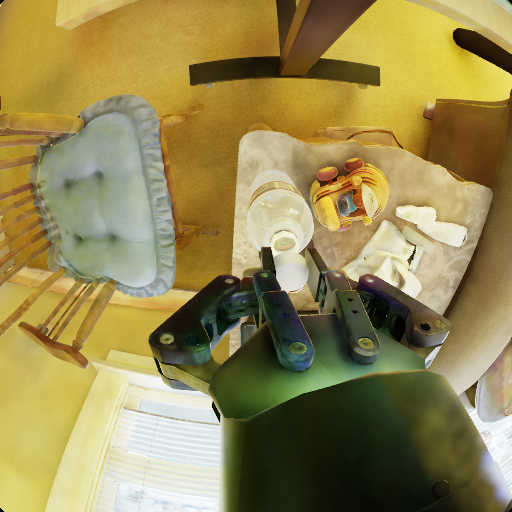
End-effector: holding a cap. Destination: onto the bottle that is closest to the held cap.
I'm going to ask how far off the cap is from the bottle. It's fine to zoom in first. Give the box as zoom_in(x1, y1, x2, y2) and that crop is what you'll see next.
zoom_in(220, 210, 320, 310)
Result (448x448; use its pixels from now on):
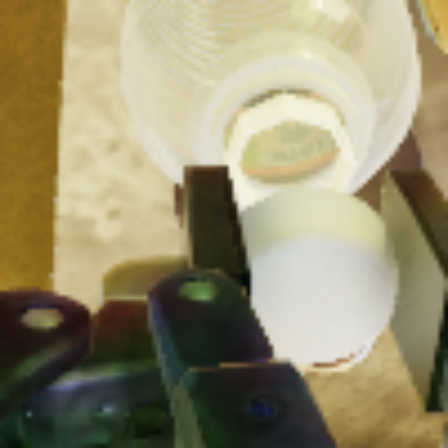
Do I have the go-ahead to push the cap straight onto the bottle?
Not yet. Swing the cap's back end 6° nearer to the camera, pivoting on its leading end. Shift the cap 3.7 mm nearer to the camera. Then slide it straight on.
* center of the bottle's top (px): (292, 170)
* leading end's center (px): (302, 259)
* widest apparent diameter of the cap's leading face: 178 px
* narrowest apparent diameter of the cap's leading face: 138 px
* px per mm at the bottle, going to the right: 5.7
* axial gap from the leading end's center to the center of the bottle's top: 23.1 mm
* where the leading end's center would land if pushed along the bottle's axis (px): (289, 189)
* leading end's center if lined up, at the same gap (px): (306, 238)
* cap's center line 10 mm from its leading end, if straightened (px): (309, 294)
